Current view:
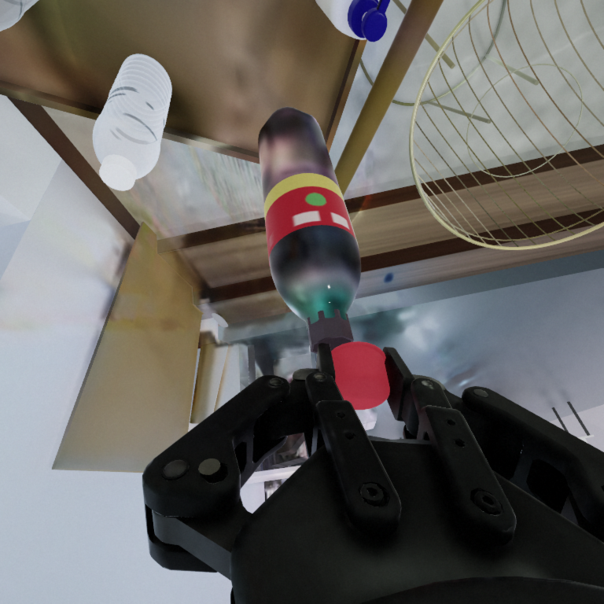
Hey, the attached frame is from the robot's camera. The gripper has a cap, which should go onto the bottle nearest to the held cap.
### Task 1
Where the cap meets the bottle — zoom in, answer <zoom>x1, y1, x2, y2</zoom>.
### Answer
<zoom>270, 300, 410, 440</zoom>
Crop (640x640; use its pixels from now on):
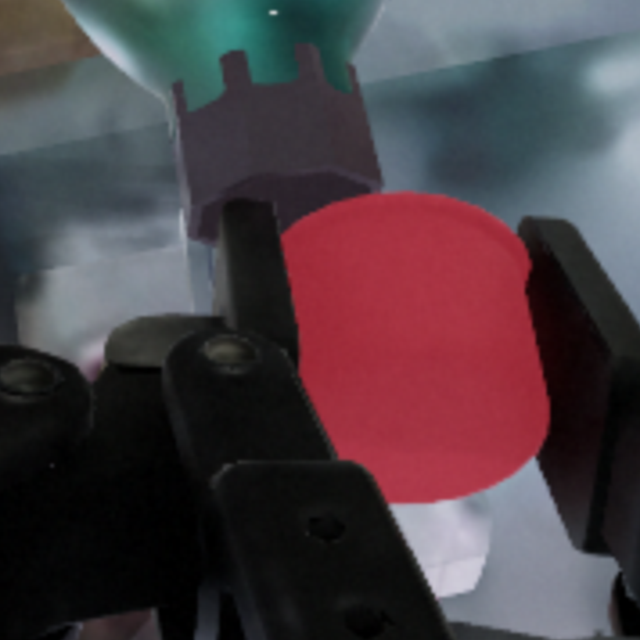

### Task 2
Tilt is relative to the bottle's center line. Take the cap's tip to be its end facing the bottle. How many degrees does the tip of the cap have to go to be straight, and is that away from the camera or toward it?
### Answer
20°, toward the camera

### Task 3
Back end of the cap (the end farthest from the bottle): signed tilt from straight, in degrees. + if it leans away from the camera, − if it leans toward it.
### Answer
-20°

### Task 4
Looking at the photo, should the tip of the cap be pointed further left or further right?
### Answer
It should be pointed further left.

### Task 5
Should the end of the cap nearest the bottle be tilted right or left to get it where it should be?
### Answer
left

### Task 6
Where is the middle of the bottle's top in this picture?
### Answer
(283, 212)

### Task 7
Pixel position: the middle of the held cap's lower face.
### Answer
(393, 284)

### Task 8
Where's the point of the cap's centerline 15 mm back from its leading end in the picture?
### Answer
(405, 388)

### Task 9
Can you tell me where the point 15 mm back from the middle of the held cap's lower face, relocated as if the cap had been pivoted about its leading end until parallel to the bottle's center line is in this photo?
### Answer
(424, 406)

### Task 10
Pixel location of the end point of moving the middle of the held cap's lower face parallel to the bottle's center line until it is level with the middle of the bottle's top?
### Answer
(370, 194)
